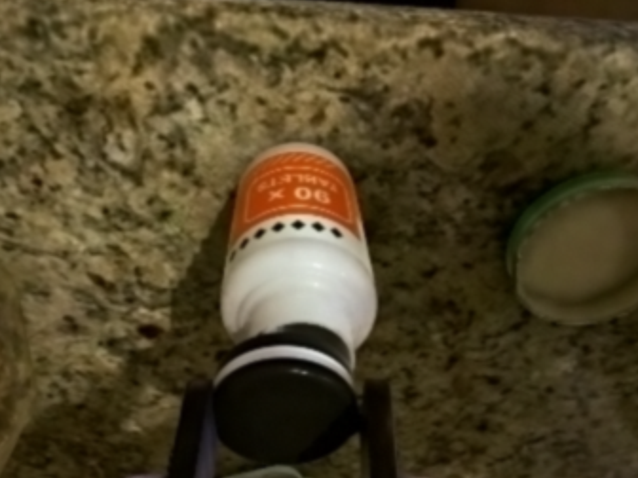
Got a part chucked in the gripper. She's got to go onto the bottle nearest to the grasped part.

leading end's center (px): (283, 383)
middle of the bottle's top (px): (299, 361)
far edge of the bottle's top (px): (299, 400)
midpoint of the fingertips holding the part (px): (284, 399)
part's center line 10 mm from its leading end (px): (283, 410)
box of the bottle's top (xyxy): [244, 319, 355, 399]
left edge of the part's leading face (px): (213, 383)
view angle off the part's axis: 47°
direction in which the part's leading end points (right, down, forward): [0.00, -0.58, 0.82]
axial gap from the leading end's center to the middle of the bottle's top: 3.3 mm
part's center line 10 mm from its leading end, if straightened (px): (283, 410)
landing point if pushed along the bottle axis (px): (283, 375)
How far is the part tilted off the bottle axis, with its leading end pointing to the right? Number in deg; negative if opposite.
0
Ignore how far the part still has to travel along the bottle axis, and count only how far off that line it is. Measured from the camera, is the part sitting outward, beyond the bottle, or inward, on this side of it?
Outward
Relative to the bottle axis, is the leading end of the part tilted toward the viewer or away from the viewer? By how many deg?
1° toward
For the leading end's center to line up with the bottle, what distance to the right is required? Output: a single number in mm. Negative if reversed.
4.7
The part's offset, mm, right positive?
-4.7 mm
